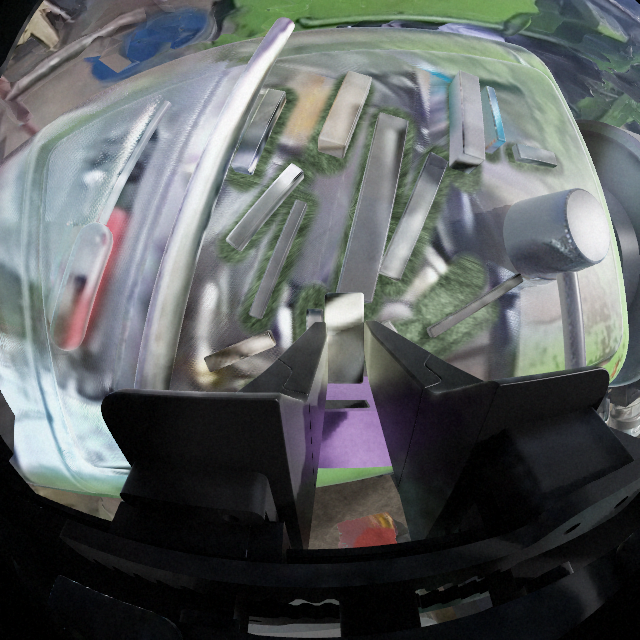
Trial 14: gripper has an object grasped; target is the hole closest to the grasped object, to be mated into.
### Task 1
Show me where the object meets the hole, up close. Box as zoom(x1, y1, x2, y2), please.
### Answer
zoom(280, 260, 460, 440)
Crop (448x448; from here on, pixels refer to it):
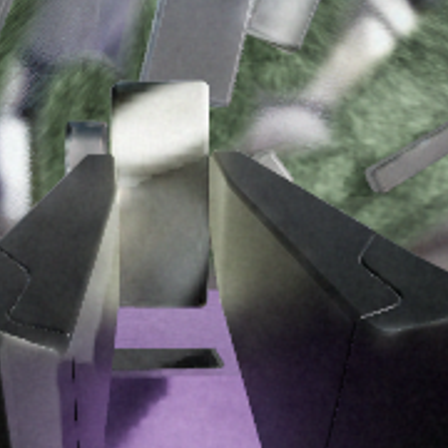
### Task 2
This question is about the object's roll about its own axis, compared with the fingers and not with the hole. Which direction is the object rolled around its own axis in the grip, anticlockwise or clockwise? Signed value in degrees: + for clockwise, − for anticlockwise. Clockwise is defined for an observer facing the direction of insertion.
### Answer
7
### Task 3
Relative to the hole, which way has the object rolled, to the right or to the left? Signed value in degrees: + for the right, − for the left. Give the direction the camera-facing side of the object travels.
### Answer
-8
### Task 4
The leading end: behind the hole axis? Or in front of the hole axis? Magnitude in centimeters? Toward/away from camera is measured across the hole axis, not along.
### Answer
In front, 0.2 cm
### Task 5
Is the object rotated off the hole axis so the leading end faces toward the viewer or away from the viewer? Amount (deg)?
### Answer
Away, 5°
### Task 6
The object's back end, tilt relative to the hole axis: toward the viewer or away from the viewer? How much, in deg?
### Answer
Toward, 5°
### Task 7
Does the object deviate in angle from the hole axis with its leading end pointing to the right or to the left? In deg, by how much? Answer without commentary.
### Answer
Right, 1°
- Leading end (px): [161, 303]
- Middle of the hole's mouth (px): [160, 358]
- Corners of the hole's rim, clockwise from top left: [103, 349], [210, 348], [220, 367], [105, 368]
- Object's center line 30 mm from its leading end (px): [160, 102]
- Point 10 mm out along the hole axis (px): [161, 296]
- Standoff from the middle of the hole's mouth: 0.9 cm
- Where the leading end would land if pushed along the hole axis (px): [159, 361]
